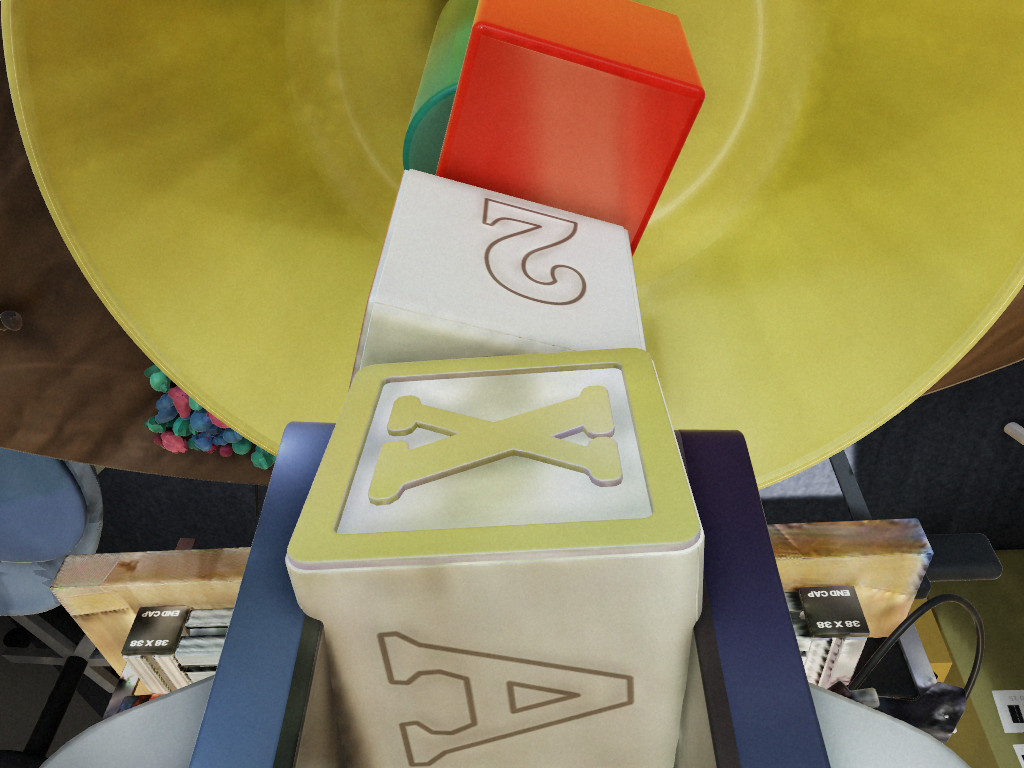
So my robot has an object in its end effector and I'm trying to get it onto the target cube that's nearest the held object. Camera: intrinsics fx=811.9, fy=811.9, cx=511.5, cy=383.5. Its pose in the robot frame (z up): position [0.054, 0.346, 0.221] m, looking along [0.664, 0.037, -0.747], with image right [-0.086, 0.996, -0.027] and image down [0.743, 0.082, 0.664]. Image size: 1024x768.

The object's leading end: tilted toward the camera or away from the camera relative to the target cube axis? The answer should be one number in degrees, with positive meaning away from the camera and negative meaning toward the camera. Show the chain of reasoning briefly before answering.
If it were straight, the object would be seen about 48° from end-on
It's seen about 36° from end-on
Its tail end leans 48 - 36 = 12° toward the camera, so its leading end points away from the camera
Answer: 12

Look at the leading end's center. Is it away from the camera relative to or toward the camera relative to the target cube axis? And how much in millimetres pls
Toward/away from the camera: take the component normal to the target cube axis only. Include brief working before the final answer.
Leading end at [515, 475], target cube at [477, 433]
Gap along the axis ≈ 5.9 mm
Pushed straight on, it lands at [516, 436]
Its miss has a component of 1.4 px away from the camera
Scale that way ≈ 6.16 px/mm
Offset = 1.4 / 6.16 = 0.2 mm
Answer: away, 0.2 mm

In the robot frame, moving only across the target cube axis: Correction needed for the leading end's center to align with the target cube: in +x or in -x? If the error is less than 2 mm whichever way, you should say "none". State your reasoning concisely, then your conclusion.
Move right ≈ -4.5 mm, along [-0.03, 1.00, 0.00]
Move away from the camera ≈ -0.2 mm, along [1.00, 0.03, 0.00]
x: -4.5 × -0.03 + -0.2 × 1.0 = -0.1 mm
Answer: none

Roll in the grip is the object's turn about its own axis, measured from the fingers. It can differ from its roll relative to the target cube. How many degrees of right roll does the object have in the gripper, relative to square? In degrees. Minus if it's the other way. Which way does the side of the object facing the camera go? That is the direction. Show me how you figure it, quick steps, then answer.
Across its leading end, its midline runs from [383, 483] to [650, 466]
Square in the fingers, that would run from [381, 472] to [649, 478]
So it's rolled about 6° left
Answer: -6

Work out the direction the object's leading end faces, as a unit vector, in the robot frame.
[0.20, 0.01, -0.98]

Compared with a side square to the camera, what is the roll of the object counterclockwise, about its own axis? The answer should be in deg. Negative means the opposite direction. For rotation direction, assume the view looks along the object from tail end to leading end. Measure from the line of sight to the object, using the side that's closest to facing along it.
6

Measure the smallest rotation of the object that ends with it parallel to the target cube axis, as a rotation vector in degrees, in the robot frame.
[0, 12, 0]

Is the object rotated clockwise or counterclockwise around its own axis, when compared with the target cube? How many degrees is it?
counterclockwise, 22°

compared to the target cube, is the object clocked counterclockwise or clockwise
counterclockwise

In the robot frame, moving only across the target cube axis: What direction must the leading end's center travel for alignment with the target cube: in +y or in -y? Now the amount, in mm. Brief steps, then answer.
Move right ≈ -4.5 mm, along [-0.03, 1.00, 0.00]
Move away from the camera ≈ -0.2 mm, along [1.00, 0.03, 0.00]
y: -4.5 × 1.0 + -0.2 × 0.03 = -4.5 mm
Answer: -y, 4.5 mm

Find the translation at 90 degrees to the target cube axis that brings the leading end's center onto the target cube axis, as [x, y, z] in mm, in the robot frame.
[-0.1, -4.5, 0.0]
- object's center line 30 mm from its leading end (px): [510, 707]
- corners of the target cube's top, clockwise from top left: [365, 299], [652, 369], [563, 535], [326, 487]
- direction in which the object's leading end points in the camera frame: [0.02, -0.50, 0.87]
